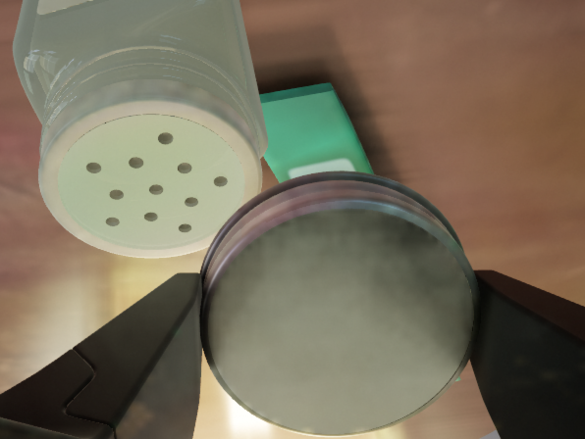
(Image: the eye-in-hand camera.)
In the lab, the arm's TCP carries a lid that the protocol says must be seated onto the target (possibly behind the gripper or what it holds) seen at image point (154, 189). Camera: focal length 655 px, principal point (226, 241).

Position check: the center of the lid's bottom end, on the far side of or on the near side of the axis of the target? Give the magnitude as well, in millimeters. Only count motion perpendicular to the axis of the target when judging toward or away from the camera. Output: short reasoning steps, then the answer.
Leading end at (331, 296), target at (154, 189)
Gap along the axis ≈ 20.1 mm
Pushed straight on, it lands at (310, 209)
Its miss has a component of 41.4 px to the far side
Scale that way ≈ 3.82 px/mm
Offset = 41.4 / 3.82 = 10.8 mm
Answer: 10.8 mm to the far side

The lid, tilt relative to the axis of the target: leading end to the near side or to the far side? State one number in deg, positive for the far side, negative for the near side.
26

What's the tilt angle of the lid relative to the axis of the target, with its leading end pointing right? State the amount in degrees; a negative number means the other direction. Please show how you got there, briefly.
Leading end at (331, 296)
10 mm back along its center line: (338, 328)
If it were straight, that would be at (343, 348)
The difference has a component of 4.4 px left
At about 6.44 px/mm, that's 4.4 / 6.44 = 0.7 mm
Its tail end leans asin(0.7 / 10) = 4° that way, so its leading end points right
Answer: 4

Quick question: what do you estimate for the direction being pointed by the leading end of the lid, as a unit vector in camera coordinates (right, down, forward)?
[0.03, -0.41, 0.91]

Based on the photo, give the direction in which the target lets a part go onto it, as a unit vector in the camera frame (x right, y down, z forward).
[-0.09, -0.76, 0.65]

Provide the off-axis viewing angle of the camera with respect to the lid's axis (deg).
30
